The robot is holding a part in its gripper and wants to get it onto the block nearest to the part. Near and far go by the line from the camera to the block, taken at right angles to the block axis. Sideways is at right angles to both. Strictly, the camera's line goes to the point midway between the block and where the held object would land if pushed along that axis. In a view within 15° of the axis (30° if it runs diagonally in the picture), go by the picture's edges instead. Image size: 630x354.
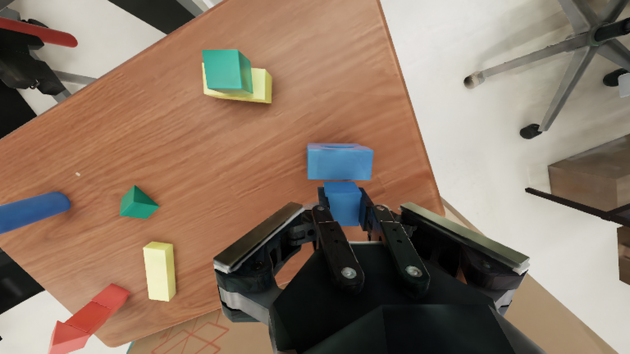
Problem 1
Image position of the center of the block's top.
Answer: (339, 165)
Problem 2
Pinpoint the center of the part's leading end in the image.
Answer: (338, 196)
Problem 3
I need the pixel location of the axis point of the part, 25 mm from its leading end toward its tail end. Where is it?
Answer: (342, 208)
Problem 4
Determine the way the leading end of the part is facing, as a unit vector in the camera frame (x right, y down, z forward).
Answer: [-0.03, -0.31, 0.95]
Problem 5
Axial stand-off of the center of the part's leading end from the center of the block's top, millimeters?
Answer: Can't tell exactly when looking along the axis: roughly 0 to 11 mm. A look from the side would help.
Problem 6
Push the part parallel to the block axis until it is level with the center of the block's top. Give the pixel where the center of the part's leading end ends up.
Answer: (337, 194)
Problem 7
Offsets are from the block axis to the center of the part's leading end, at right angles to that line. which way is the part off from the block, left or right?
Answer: left
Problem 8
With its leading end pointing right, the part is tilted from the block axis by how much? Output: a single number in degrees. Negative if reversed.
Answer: -1.2
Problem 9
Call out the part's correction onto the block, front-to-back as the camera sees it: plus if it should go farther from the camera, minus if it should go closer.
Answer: -26.5 mm
